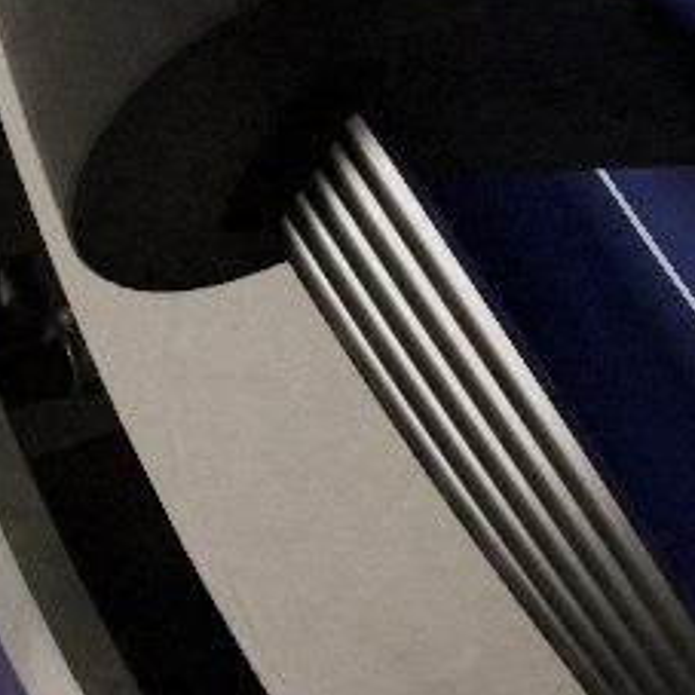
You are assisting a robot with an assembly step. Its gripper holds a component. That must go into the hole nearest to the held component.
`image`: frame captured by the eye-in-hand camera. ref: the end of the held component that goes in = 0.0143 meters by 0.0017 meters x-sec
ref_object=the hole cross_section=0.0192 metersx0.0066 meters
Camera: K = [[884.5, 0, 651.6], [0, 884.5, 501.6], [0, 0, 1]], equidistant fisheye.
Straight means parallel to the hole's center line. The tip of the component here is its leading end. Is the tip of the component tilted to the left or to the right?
The tip is tilted to the left.
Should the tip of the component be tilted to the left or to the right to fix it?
The tip should be tilted to the right.
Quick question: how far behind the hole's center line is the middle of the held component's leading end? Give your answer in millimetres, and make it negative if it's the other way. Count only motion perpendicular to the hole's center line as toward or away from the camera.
+1
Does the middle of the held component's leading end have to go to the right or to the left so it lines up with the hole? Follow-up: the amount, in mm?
left, 1 mm
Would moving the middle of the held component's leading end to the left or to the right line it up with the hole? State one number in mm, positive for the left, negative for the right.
+1
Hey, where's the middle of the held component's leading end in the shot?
(310, 167)
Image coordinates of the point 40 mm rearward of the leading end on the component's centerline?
(618, 621)
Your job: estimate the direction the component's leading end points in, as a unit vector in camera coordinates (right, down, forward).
[-0.57, -0.82, -0.01]
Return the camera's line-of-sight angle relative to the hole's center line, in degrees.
59 deg
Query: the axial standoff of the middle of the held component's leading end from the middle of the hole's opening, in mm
2 mm
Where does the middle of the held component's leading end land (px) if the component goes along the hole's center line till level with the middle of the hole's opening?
(301, 151)
